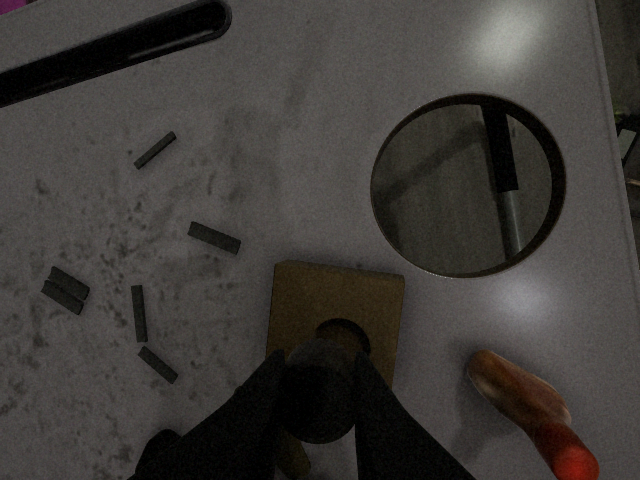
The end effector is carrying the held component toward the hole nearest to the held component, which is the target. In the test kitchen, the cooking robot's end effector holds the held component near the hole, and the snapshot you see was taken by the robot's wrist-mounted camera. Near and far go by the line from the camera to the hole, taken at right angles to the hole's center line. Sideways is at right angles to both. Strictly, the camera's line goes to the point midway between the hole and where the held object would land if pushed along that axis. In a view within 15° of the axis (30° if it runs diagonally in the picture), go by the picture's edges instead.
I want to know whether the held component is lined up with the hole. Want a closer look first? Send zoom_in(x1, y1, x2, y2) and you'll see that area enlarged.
zoom_in(250, 280, 400, 430)
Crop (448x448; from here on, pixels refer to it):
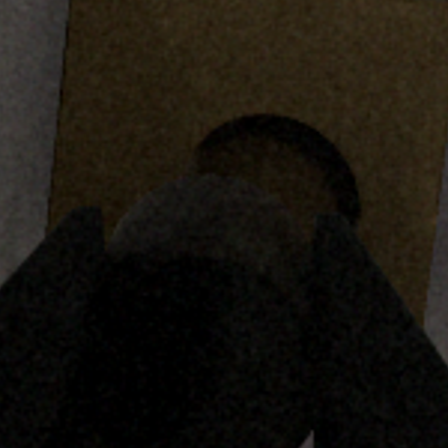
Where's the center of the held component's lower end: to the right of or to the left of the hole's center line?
left
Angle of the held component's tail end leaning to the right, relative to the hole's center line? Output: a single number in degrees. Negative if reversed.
+9
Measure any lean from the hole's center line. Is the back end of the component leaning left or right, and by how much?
Right, 9°
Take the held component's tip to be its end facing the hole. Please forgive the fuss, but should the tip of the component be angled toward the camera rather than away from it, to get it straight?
Yes
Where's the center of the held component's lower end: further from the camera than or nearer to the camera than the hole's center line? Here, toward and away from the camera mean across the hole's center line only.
nearer
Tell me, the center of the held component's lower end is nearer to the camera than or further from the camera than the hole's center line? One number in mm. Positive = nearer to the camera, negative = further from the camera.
+2.0
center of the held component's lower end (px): (209, 279)
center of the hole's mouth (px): (268, 204)
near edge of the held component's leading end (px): (252, 182)
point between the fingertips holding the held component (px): (207, 255)
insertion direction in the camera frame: [0.21, -0.04, 0.98]
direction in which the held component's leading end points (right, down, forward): [0.04, -0.02, 1.00]
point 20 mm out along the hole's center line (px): (244, 261)
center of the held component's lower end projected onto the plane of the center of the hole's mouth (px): (256, 183)
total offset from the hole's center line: 3.4 mm
